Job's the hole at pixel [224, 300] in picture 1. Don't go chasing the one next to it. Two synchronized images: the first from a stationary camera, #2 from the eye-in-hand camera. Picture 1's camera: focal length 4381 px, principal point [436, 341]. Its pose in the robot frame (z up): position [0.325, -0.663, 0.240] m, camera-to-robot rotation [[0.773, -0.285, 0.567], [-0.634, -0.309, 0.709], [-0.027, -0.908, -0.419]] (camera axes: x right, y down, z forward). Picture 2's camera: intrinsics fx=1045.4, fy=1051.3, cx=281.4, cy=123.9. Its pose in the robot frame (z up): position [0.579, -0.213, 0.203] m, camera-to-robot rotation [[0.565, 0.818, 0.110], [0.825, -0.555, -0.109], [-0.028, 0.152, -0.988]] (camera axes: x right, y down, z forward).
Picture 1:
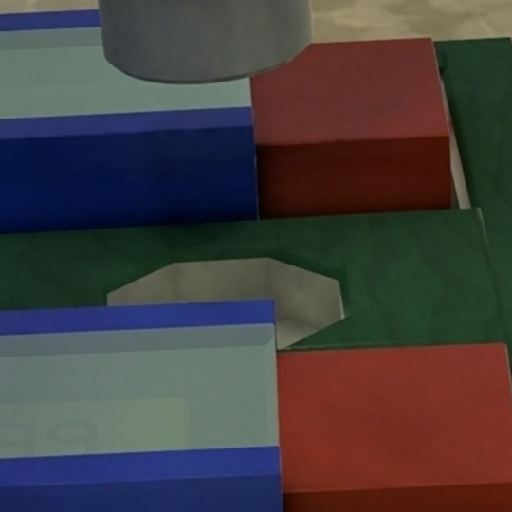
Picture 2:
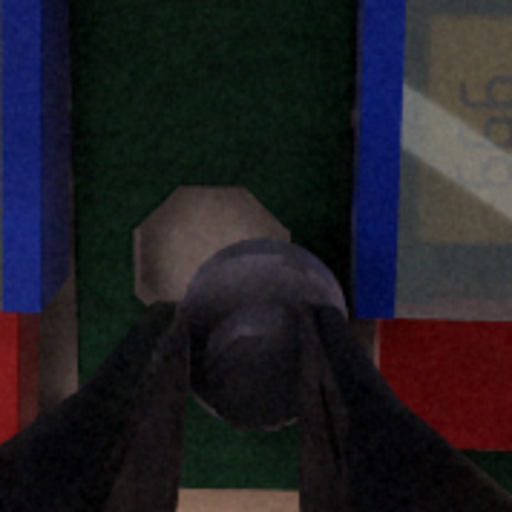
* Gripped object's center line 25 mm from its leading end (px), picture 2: [258, 373]
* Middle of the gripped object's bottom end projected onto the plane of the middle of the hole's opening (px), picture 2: [270, 265]

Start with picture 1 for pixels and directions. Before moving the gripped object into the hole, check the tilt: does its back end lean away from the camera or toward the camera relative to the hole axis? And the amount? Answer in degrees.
Away, 0.8°

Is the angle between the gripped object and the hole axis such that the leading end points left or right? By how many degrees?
Right, 2.8°
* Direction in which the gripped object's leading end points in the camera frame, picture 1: [0.08, 0.91, 0.41]
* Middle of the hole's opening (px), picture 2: [211, 265]

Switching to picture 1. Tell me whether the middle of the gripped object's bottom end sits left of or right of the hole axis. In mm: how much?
0 mm
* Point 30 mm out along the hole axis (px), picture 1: [212, 74]
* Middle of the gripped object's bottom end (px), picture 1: [209, 49]
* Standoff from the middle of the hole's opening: 29 mm
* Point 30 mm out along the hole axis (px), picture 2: [192, 320]

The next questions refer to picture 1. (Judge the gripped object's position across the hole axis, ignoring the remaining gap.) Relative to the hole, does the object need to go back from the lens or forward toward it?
Forward toward the lens, 11 mm.

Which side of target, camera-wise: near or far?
Far.
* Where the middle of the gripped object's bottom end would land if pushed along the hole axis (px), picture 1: [220, 264]
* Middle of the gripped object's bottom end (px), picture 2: [263, 318]
